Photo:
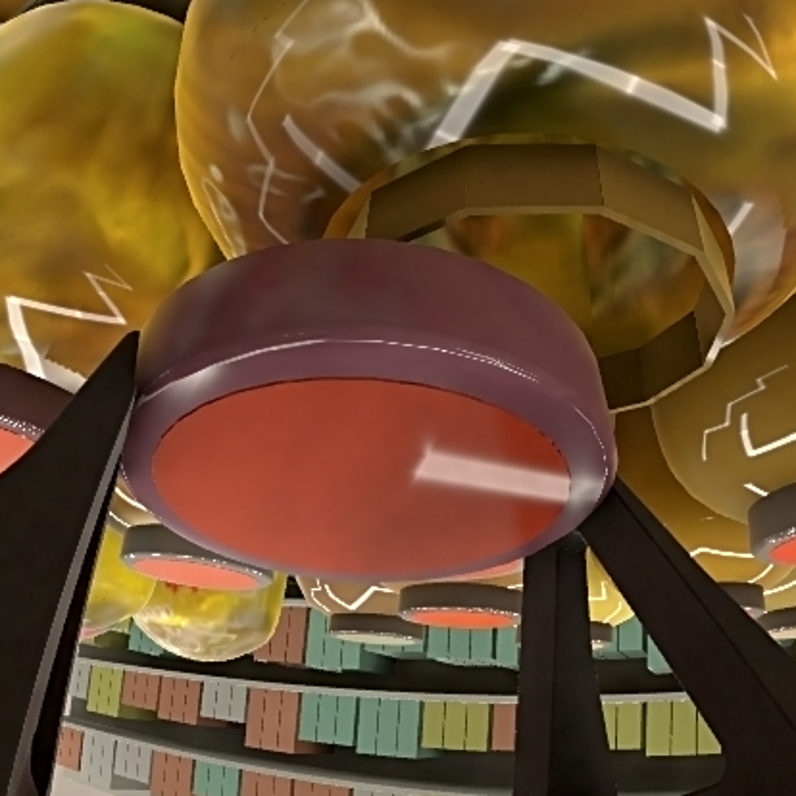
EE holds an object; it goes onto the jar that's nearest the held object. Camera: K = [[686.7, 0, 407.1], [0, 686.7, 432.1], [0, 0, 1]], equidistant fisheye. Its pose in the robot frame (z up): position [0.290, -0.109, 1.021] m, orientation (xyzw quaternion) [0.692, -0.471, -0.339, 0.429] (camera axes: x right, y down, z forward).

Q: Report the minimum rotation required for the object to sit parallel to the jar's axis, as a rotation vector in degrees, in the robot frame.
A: [-1, -9, 0]
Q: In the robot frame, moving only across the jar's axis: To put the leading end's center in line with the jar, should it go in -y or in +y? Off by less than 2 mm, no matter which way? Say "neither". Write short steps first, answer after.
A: Move right ≈ 25.3 mm, along [0.36, -0.93, 0.00]
Move away from the camera ≈ -5.3 mm, along [-0.93, -0.36, 0.00]
y: 25.3 × -0.93 + -5.3 × -0.36 = -21.6 mm
Answer: -y
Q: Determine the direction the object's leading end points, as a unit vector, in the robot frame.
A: [-0.15, 0.01, -0.99]
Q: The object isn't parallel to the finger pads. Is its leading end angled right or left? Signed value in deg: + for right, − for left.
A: 0
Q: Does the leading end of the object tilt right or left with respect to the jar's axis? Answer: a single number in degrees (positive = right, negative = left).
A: -4
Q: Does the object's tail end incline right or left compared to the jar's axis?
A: right
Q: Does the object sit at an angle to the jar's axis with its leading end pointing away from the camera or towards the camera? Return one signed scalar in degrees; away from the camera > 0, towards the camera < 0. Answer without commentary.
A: 8
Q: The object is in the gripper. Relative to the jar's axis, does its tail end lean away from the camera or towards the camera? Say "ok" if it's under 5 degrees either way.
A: towards
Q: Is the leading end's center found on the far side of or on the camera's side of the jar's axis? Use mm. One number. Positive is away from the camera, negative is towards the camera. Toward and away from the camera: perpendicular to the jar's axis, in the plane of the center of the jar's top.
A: 5.3
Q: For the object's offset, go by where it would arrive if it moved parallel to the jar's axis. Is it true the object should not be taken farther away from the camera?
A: Yes
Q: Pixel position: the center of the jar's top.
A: [533, 340]
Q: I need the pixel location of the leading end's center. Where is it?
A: [364, 415]
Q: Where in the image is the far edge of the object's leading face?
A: [380, 515]
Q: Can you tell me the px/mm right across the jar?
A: 6.4
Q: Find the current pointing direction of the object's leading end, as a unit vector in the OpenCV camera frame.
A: [0.00, -0.85, 0.53]
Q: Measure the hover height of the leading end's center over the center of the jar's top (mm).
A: 11.6
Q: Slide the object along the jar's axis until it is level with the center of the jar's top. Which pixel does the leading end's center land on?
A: [371, 350]
